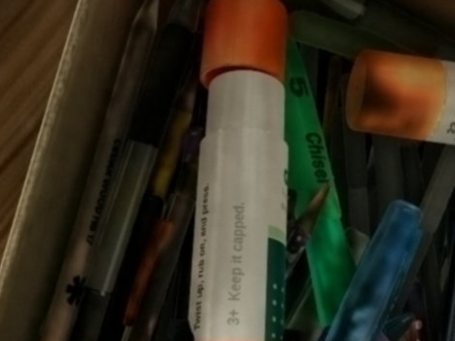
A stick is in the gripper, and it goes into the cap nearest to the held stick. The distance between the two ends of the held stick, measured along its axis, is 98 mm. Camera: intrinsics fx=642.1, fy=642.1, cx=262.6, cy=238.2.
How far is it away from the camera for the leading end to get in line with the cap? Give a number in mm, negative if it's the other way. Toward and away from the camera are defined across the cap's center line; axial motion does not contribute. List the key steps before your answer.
Leading end at (246, 90), cap at (241, 83)
Gap along the axis ≈ 3.6 mm
Pushed straight in, it lands at (247, 80)
Its miss has a component of 3.5 px closer to the camera
Scale that way ≈ 1.36 px/mm
Offset = 3.5 / 1.36 = 2.6 mm
Answer: 2.6
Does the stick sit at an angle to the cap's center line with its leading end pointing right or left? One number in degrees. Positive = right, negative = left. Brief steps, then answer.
Leading end at (246, 90)
50 mm back along its center line: (239, 246)
If it were straight, that would be at (235, 250)
The difference has a component of 4.1 px right
At about 3.45 px/mm, that's 4.1 / 3.45 = 1.2 mm
Its tail end leans asin(1.2 / 50) = 1° that way, so its leading end points left
Answer: -1
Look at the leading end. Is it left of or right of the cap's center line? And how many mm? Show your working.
Leading end at (246, 90), cap at (241, 83)
Gap along the axis ≈ 3.6 mm
Pushed straight in, it lands at (247, 80)
Its miss has a component of 5.7 px right
Scale that way ≈ 3.22 px/mm
Offset = 5.7 / 3.22 = 1.8 mm
Answer: 1.8 mm right
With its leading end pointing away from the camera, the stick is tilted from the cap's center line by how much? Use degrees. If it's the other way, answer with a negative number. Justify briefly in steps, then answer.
Leading end at (246, 90)
50 mm back along its center line: (239, 246)
If it were straight, that would be at (235, 250)
The difference has a component of 3.3 px closer to the camera
At about 0.58 px/mm, that's 3.3 / 0.58 = 5.7 mm
Its tail end leans asin(5.7 / 50) = 7° that way, so its leading end points farther from the camera
Answer: 7
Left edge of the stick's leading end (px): (208, 88)
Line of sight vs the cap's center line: 66°
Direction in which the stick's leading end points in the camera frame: [0.03, -0.95, 0.30]
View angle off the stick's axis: 60°
